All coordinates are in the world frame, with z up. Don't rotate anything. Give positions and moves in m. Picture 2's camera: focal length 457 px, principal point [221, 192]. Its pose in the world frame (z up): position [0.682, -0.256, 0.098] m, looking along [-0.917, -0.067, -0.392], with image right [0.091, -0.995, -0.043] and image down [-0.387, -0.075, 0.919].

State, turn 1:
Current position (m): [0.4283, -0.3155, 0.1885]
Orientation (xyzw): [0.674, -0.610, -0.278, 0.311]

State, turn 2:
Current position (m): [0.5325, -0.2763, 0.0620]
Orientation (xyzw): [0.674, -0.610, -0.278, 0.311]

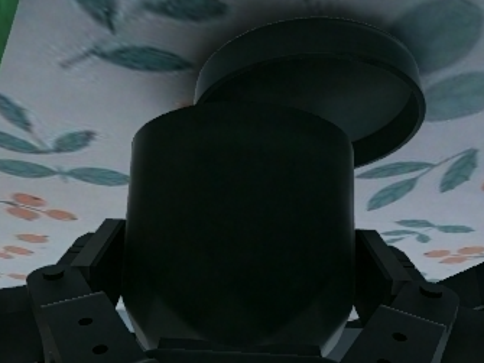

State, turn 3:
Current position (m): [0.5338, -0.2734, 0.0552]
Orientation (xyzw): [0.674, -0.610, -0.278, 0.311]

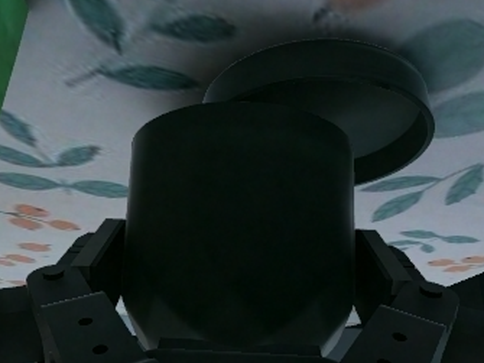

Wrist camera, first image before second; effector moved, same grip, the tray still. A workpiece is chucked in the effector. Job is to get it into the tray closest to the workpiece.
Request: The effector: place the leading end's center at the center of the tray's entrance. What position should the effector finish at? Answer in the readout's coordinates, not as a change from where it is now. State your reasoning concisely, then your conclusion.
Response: Now at [0.5338, -0.2734, 0.0552]
Move by [-0.0021, -0.0261, -0.0090]
x: 0.5338 - 0.0021 = 0.5317
y: -0.2734 - 0.0261 = -0.2995
z: 0.0552 - 0.0090 = 0.0462
=> [0.5317, -0.2995, 0.0462]
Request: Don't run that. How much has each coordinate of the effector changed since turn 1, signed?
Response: [0.1055, 0.0421, -0.1333]
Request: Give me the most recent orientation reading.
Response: [0.674, -0.610, -0.278, 0.311]
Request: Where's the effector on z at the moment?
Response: 0.0552
